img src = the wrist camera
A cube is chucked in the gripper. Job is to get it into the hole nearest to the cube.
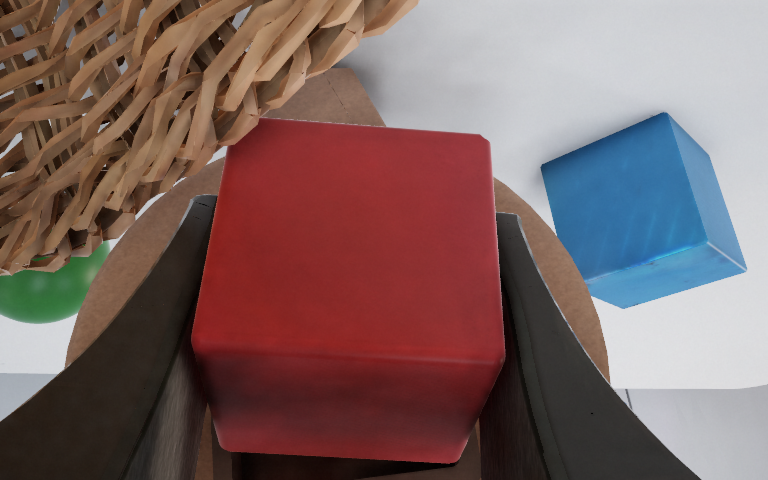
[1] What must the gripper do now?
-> Tilt the cube's back end 4.4 degrees left and 12.8 degrees down in the image, pivoting on its leading end. Turn it 9.2 degrees counterclockwise, as seen from its back end. Move the cube 2.8 mm left. Then guide it straight in.
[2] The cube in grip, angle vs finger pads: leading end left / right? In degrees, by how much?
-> 0.4 degrees left
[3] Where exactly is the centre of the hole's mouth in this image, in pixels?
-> (337, 367)
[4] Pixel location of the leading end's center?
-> (346, 352)
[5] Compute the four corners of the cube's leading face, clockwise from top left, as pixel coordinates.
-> (249, 253), (453, 267), (458, 466), (219, 453)
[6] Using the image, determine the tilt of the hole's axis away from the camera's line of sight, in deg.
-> 13.6
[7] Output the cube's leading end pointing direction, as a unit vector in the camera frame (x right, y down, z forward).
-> [-0.08, 0.57, 0.81]
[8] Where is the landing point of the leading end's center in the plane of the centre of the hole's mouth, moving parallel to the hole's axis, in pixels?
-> (348, 367)
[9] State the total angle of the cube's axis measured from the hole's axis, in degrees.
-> 13.5
